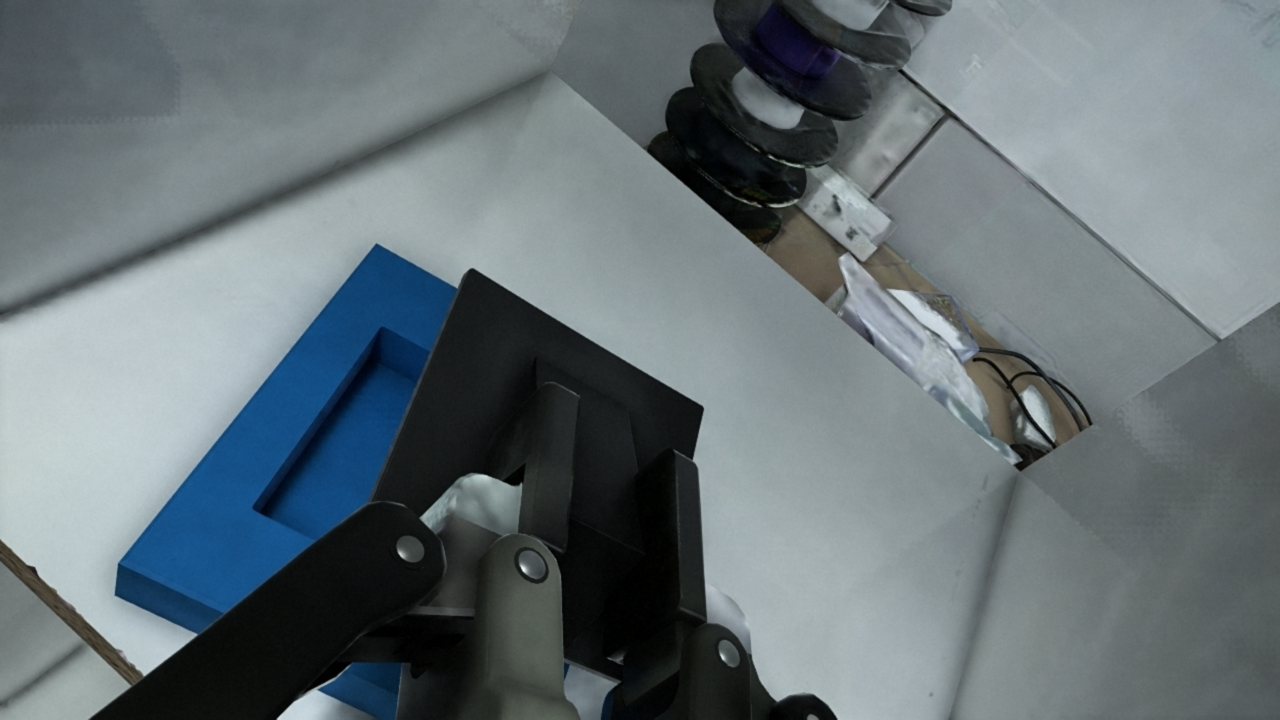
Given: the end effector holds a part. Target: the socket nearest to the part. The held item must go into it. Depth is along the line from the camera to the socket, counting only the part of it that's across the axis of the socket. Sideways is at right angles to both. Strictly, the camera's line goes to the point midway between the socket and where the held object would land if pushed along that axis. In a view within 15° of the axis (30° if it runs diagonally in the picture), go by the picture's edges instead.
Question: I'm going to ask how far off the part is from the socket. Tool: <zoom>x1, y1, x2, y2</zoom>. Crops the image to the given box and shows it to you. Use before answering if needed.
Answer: <zoom>130, 50, 800, 720</zoom>
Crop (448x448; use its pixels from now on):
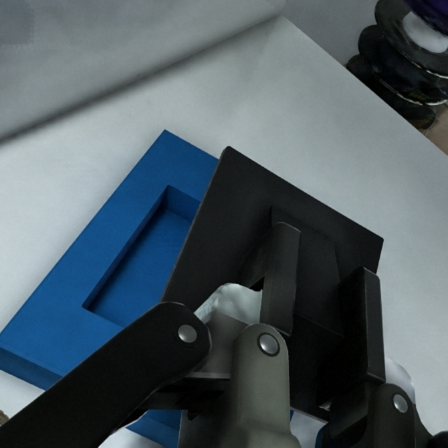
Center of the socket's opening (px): [204, 278]
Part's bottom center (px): [277, 286]
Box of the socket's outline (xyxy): [80, 184, 301, 389]
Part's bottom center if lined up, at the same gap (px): [252, 198]
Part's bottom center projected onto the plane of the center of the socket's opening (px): [222, 357]

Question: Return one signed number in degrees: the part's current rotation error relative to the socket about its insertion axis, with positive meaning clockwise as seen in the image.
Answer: -9

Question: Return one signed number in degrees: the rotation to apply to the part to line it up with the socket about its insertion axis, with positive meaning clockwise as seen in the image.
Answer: 9

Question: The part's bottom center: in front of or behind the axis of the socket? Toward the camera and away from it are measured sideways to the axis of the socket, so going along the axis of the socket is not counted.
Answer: In front

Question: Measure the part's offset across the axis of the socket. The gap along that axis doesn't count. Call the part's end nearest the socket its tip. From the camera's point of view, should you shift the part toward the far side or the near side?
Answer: The far side

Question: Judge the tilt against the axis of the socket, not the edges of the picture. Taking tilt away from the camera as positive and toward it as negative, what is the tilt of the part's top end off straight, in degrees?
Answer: -8°

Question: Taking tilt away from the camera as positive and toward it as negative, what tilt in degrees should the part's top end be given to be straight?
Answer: +8°

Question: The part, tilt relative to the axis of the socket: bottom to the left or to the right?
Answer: Left
